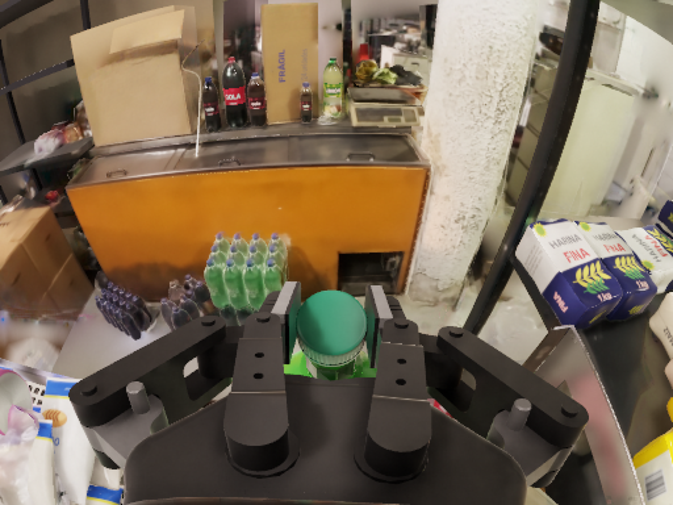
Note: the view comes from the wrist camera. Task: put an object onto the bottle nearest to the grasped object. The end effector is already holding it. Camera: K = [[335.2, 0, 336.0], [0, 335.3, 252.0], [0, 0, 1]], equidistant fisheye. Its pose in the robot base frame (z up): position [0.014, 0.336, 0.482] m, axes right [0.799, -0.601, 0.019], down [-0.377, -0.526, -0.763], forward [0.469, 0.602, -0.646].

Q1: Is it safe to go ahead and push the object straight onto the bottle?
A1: No. Swing the object's top 15.6° away from the viewer, pivoting on its bottom. Then push it straight on.
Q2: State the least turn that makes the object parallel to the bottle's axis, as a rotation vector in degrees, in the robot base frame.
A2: [-13, 9, 0]
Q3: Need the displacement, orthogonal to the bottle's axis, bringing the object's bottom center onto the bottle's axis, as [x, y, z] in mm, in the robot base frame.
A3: [0.0, -0.5, 0.0]
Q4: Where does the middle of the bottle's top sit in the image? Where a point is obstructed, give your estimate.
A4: [331, 350]
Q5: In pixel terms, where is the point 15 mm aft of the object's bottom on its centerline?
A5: [331, 322]
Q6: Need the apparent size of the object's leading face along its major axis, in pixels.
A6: 68 px
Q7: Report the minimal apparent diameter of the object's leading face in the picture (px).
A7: 63 px
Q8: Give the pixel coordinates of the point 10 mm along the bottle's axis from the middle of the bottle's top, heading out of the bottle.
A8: [331, 338]
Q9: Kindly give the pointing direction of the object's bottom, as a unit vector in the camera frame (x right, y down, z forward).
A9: [-0.03, 0.56, 0.83]
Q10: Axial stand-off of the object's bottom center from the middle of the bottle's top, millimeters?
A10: 12.9 mm
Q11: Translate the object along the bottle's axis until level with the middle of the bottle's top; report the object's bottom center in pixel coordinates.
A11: [331, 349]
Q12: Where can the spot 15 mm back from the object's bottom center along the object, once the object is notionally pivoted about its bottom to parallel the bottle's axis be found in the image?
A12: [331, 313]
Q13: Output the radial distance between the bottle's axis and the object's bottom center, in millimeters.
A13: 0.5 mm
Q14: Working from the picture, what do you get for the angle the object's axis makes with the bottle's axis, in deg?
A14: 15.6°
